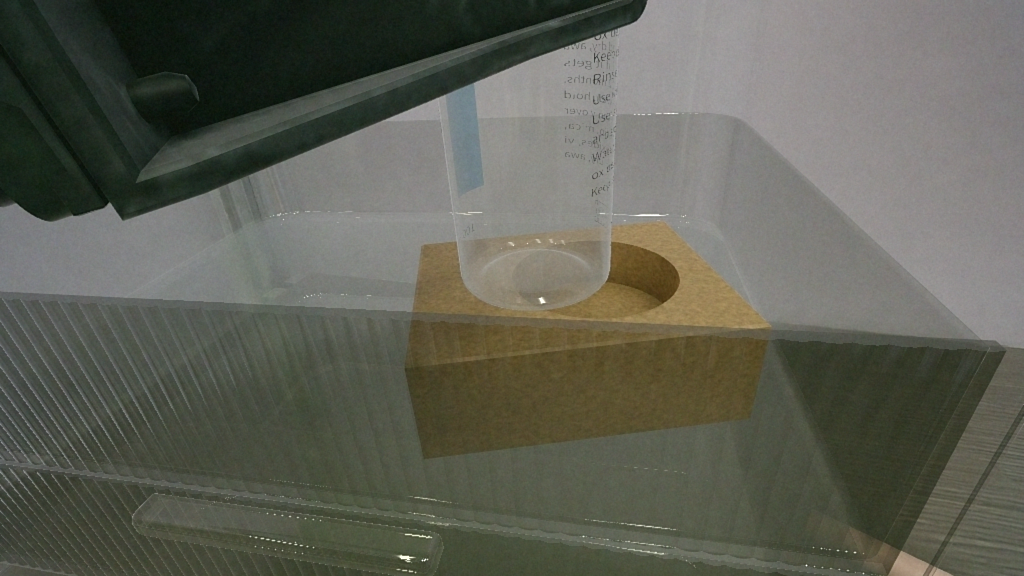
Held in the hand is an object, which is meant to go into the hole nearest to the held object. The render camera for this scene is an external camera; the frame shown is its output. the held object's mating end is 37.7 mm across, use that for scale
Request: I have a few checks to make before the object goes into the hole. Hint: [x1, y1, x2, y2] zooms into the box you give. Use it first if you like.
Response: [330, 0, 880, 550]
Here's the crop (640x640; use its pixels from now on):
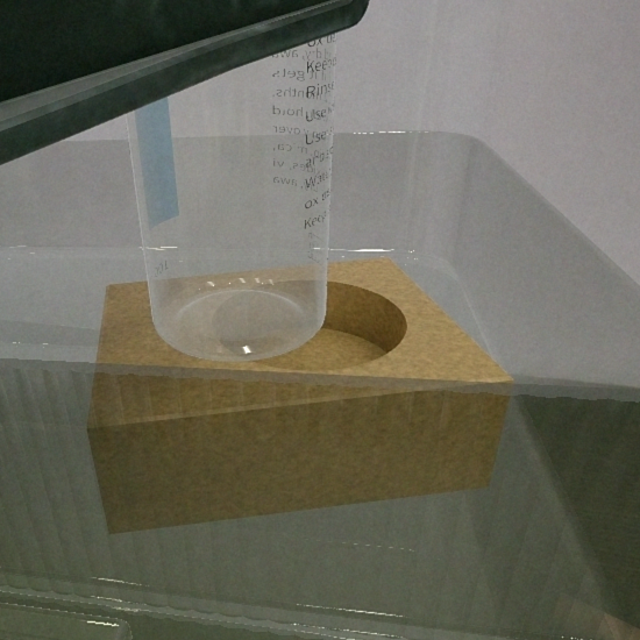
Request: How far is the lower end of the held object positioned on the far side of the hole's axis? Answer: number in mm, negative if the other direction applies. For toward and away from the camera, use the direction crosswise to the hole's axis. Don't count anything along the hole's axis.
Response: -4
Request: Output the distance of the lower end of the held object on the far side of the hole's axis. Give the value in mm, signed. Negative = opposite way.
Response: -4
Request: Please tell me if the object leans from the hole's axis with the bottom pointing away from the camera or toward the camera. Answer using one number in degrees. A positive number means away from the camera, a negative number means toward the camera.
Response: 1
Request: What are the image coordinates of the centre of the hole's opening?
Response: (306, 318)
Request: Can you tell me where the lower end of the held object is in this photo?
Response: (238, 320)
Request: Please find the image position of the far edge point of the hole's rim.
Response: (302, 279)
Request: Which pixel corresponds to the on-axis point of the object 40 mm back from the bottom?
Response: (230, 132)
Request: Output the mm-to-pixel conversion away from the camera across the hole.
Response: 2.1
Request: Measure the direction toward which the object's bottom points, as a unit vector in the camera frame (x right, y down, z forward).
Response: [0.06, 0.86, 0.50]
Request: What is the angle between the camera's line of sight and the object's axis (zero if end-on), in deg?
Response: 61 deg
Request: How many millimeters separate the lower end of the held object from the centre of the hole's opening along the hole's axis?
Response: 2 mm
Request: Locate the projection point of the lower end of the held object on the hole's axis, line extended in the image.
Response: (306, 311)
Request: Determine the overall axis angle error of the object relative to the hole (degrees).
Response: 1 deg
